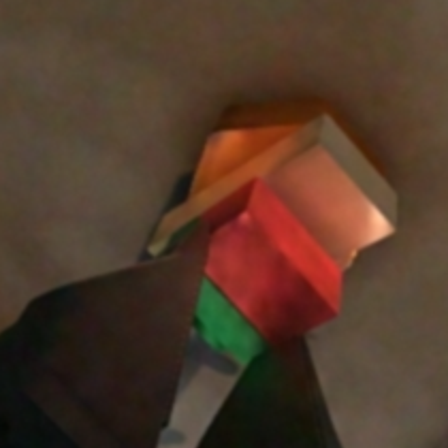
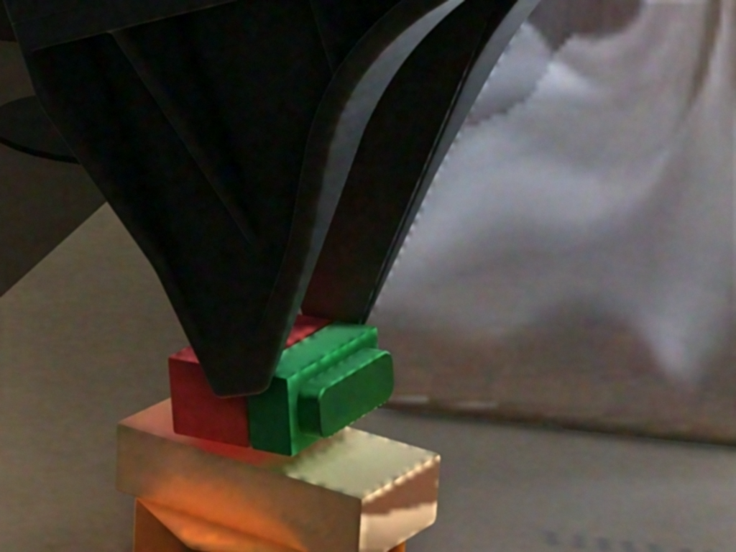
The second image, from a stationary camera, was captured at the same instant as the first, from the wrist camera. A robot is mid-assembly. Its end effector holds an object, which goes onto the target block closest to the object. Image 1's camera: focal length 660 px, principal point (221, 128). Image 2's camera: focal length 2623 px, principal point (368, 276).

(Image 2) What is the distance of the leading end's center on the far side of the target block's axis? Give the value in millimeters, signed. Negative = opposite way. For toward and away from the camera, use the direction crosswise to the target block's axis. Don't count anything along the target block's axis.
-1

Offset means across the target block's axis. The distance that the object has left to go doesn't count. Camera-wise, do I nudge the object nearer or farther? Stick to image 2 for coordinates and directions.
farther

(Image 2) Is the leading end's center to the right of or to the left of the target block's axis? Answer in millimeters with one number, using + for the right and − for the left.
0

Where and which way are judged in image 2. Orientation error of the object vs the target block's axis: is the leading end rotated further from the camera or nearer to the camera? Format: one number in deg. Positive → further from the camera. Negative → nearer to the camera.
0

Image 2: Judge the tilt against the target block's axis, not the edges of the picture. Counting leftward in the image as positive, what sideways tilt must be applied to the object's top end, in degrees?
-6°
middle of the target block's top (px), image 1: (262, 241)
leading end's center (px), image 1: (256, 251)
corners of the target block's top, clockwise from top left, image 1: (144, 249), (318, 141), (398, 232), (217, 321)
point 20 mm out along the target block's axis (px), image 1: (245, 300)
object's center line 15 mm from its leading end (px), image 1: (245, 290)
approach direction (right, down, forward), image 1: [0.24, -0.50, 0.83]
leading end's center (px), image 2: (278, 418)
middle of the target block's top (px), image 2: (277, 436)
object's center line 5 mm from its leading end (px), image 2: (276, 394)
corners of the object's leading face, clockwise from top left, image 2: (172, 434), (265, 380), (382, 402), (292, 458)
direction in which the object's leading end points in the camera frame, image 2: [0.05, 0.95, 0.32]
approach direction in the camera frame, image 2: [-0.06, 0.95, 0.32]
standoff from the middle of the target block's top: 4 mm
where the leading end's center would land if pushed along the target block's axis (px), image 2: (277, 438)
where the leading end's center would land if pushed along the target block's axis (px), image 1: (259, 240)

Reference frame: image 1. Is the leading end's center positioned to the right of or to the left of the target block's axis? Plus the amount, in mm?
left, 1 mm

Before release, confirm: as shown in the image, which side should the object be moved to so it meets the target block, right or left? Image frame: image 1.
Right
